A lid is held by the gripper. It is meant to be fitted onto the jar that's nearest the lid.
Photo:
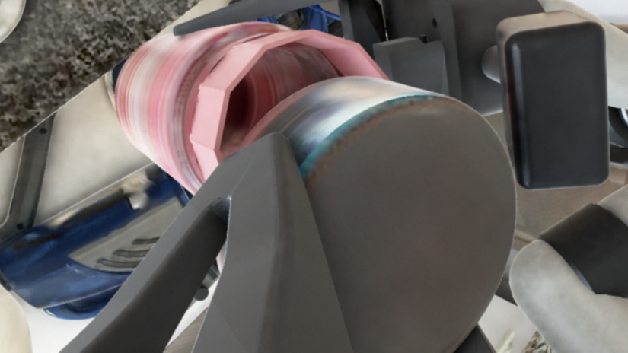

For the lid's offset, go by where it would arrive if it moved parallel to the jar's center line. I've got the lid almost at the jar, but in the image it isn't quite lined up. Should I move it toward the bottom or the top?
top
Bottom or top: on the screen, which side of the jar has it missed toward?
bottom
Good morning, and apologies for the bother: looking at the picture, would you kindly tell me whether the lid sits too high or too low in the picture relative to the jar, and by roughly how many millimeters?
Too low, by 15.3 mm
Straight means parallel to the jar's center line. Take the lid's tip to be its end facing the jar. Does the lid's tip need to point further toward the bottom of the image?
Yes
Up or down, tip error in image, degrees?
Up 5.3°
